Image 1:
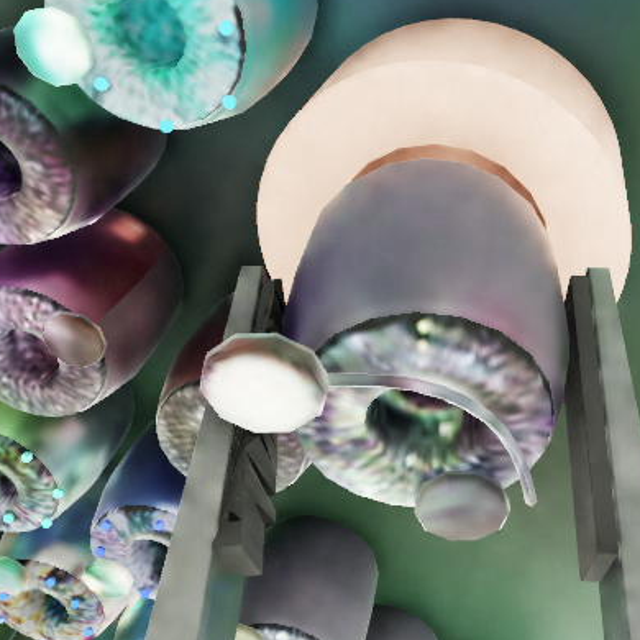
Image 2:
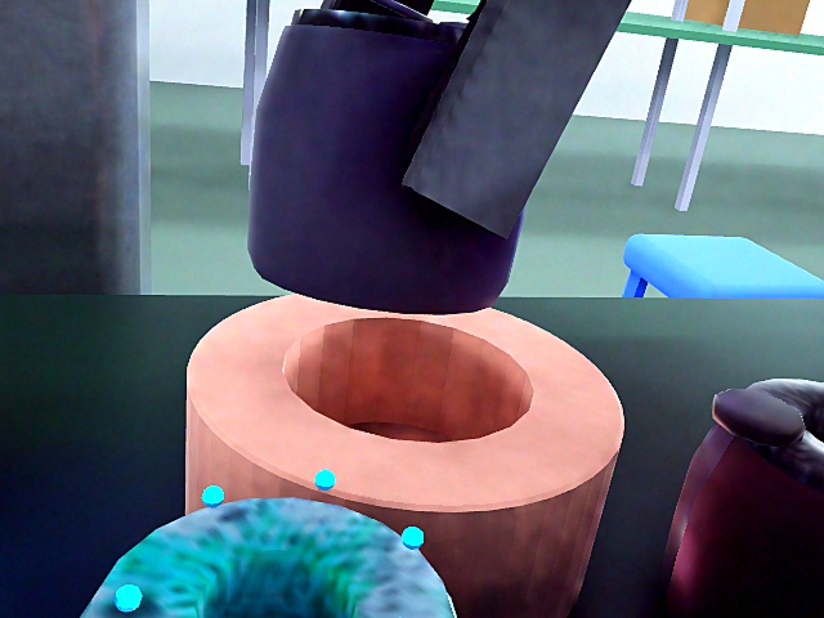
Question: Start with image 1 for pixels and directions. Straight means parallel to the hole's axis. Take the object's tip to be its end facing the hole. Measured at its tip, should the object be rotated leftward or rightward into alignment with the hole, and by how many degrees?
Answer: Rightward, 8°

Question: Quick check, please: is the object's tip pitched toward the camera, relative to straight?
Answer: Yes

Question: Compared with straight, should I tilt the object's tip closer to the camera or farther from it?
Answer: Farther from the camera.

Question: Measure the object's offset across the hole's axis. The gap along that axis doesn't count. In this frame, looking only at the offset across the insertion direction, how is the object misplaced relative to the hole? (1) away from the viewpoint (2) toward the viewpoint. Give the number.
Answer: 2

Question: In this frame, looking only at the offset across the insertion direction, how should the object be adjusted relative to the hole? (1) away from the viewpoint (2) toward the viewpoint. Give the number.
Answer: 1

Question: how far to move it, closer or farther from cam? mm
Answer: farther, 9 mm
